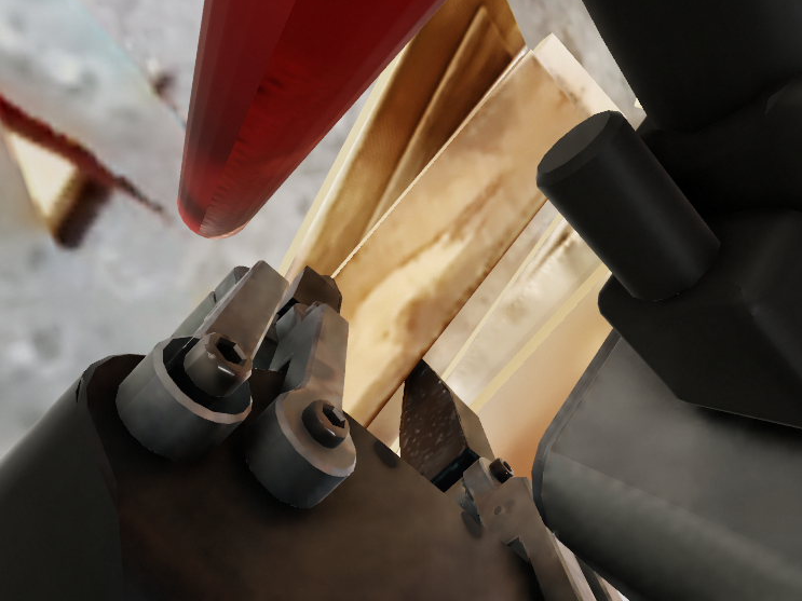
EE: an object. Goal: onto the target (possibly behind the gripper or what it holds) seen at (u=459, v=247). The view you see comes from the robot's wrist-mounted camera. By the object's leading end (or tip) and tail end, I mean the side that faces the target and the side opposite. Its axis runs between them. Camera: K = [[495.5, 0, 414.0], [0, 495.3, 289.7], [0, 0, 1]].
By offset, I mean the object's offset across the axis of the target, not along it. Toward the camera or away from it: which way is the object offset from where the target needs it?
Toward

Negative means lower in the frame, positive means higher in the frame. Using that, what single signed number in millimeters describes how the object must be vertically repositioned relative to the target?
+5 mm

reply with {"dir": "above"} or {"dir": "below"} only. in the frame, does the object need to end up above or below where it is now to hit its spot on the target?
{"dir": "above"}
